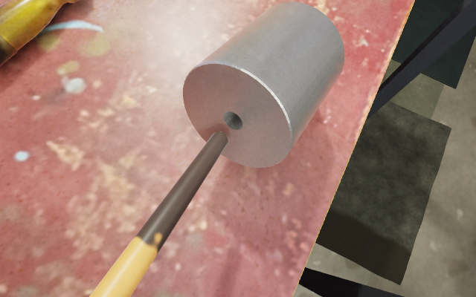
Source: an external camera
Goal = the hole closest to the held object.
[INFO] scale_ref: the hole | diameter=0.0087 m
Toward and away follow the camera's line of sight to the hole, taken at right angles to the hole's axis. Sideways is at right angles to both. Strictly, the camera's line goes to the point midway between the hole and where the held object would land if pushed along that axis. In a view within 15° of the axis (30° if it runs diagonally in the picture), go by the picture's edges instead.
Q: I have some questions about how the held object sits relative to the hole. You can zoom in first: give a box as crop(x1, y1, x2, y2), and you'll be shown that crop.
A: crop(140, 90, 250, 200)
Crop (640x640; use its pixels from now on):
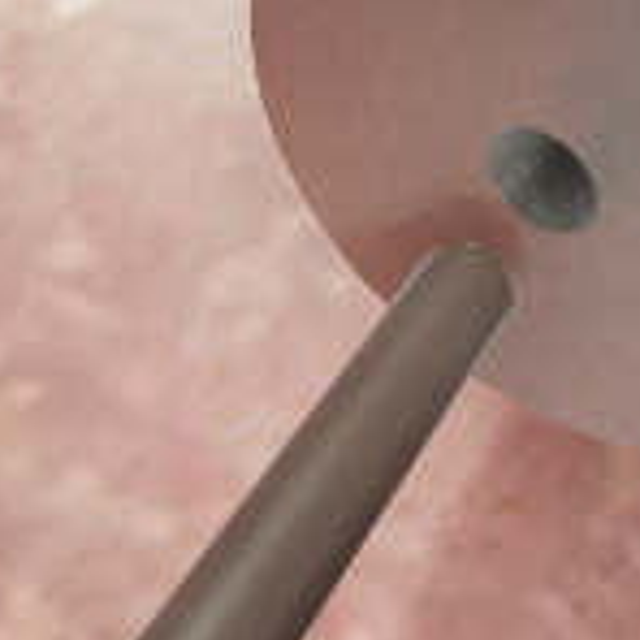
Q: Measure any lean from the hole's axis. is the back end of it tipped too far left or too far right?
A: right
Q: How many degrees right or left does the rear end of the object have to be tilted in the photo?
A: 5° left.
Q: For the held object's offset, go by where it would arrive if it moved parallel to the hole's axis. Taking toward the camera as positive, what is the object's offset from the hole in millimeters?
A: -6 mm
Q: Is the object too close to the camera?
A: No.
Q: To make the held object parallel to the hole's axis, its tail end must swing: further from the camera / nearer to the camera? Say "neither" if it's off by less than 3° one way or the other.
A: further
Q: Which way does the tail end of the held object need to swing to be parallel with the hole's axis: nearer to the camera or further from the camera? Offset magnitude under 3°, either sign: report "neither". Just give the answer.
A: further
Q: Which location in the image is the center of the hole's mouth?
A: [541, 181]
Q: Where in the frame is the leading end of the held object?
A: [481, 266]
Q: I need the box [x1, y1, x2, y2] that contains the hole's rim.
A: [485, 126, 598, 234]
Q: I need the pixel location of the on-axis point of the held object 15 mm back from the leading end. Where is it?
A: [375, 417]
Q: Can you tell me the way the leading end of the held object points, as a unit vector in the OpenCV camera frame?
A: [0.41, -0.65, 0.64]
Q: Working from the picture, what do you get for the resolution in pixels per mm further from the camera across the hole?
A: 9.4
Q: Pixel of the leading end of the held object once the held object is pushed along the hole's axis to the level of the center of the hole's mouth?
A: [516, 228]
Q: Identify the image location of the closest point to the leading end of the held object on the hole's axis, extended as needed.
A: [506, 220]
